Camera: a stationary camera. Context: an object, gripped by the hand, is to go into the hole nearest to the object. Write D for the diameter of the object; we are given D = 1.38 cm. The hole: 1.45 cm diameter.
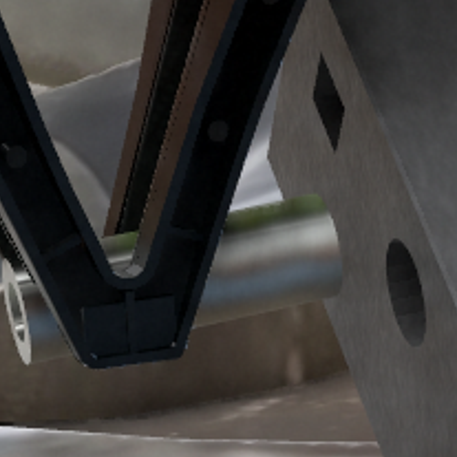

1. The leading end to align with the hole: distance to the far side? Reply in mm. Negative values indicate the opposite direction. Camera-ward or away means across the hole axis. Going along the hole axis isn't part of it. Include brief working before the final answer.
Leading end at (324, 245), hole at (405, 293)
Gap along the axis ≈ 8.1 mm
Pushed straight in, it lands at (382, 233)
Its miss has a component of 11.0 px to the far side
Scale that way ≈ 2.26 px/mm
Offset = 11.0 / 2.26 = 4.9 mm
Final answer: -4.9
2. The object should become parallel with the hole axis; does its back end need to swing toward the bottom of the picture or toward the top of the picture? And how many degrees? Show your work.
Leading end at (324, 245)
30 mm back along its center line: (106, 292)
If it were straight, that would be at (105, 289)
The difference has a component of 2.9 px toward the bottom of the picture
At about 7.73 px/mm, that's 2.9 / 7.73 = 0.4 mm
Its back end leans asin(0.4 / 30) = 1° that way, so its leading end points toward the top of the picture
Final answer: 1 degree up
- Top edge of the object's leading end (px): (313, 193)
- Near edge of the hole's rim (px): (422, 290)
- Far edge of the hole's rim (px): (389, 296)
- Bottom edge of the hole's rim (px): (416, 348)
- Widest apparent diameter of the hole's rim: 110 px
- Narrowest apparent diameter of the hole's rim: 33 px
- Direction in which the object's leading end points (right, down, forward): [0.95, -0.21, 0.24]
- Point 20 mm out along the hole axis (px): (260, 323)
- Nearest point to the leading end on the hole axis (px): (347, 305)
